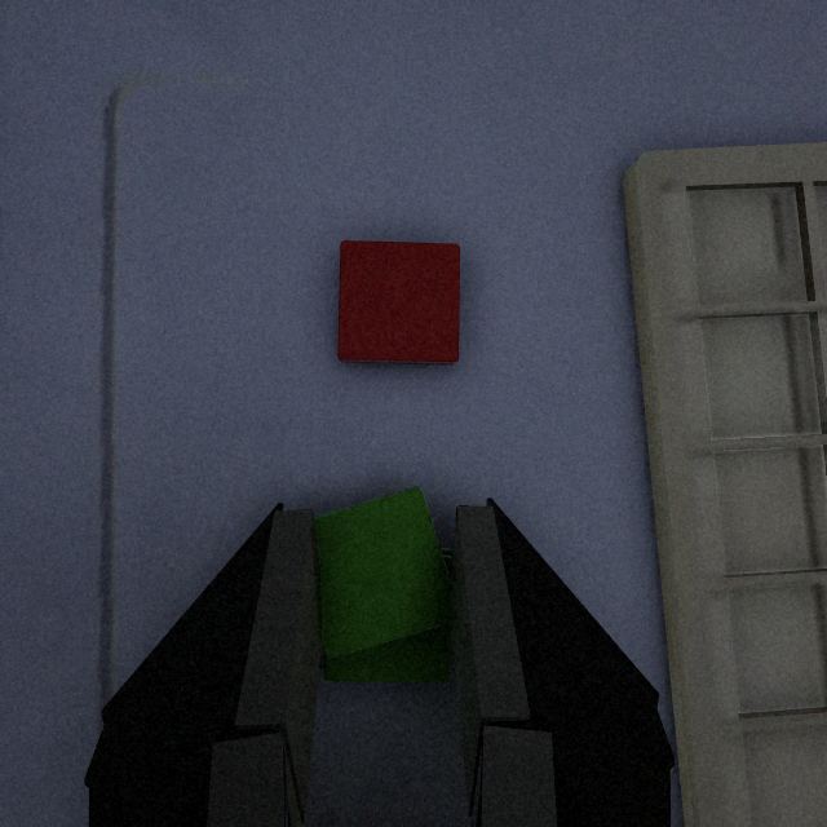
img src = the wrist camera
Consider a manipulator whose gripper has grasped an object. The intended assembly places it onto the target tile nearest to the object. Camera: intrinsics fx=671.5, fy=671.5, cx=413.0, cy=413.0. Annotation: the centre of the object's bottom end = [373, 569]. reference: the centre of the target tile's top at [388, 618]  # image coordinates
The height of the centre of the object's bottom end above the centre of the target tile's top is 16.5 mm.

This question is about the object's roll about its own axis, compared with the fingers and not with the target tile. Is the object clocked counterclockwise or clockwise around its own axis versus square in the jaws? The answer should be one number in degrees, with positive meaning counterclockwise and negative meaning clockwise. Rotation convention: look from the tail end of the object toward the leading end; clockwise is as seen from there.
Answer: 16

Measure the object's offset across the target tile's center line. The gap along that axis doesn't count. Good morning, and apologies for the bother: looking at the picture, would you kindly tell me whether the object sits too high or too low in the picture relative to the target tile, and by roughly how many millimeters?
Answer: Too high, by 12.6 mm

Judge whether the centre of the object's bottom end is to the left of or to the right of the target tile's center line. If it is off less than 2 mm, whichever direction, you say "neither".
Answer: left

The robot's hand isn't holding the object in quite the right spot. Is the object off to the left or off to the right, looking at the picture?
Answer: It's off to the left.

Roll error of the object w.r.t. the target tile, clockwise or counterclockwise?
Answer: counterclockwise

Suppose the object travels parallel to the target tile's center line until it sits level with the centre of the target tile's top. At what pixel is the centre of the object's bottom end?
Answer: [374, 556]

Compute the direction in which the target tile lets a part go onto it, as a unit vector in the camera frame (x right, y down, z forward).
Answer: [-0.05, 0.07, 1.00]

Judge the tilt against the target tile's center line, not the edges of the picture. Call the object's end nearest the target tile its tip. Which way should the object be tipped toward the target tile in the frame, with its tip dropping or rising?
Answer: dropping
